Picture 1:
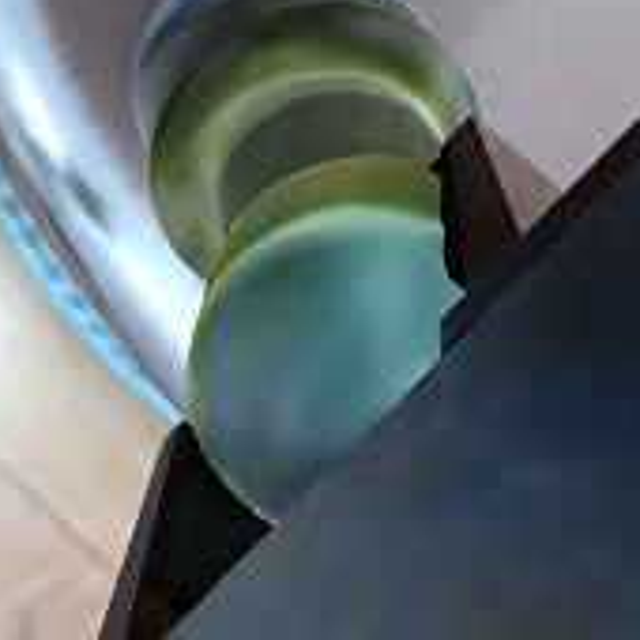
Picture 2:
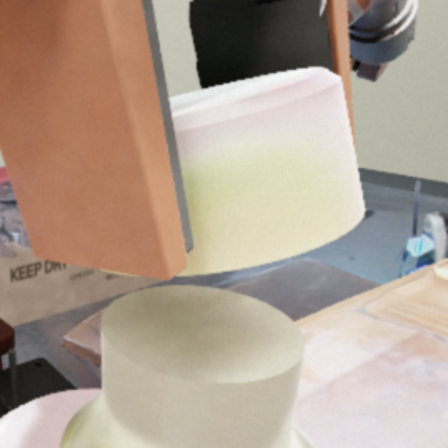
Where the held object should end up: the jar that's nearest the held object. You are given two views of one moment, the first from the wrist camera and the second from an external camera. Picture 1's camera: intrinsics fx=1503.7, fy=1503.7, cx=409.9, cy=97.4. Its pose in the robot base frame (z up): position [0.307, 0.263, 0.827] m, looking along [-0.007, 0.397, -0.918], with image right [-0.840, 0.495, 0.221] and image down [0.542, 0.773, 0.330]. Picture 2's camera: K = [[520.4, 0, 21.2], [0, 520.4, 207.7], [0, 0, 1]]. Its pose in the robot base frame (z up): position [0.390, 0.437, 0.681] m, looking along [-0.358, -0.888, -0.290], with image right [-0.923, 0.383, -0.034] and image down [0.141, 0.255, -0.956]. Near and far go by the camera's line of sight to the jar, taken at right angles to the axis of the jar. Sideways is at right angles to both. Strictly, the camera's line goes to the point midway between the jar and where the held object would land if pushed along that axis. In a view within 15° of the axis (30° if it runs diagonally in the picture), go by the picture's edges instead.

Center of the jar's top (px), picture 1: (353, 240)
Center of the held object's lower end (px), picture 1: (384, 320)
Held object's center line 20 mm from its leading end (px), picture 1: (377, 389)
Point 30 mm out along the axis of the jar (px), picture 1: (396, 336)
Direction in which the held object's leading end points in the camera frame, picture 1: [0.02, -0.28, 0.96]
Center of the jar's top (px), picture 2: (198, 325)
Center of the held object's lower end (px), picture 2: (207, 224)
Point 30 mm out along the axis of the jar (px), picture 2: (208, 179)
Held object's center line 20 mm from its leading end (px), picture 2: (185, 118)
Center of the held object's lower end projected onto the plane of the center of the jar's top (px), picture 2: (200, 330)
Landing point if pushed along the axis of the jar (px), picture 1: (354, 251)
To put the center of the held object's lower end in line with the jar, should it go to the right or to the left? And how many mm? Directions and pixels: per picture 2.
Left, 0.4 mm
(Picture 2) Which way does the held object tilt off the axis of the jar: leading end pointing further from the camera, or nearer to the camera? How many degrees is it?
Nearer, 0.3 degrees
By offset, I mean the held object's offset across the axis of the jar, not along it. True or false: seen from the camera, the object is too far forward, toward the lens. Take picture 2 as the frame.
True
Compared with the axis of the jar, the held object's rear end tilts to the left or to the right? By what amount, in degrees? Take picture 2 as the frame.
Left, 14.6 degrees
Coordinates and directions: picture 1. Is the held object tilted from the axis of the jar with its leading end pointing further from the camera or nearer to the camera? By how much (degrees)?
Further, 8.3 degrees
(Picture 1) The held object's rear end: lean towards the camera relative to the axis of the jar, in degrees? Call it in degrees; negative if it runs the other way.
8.3
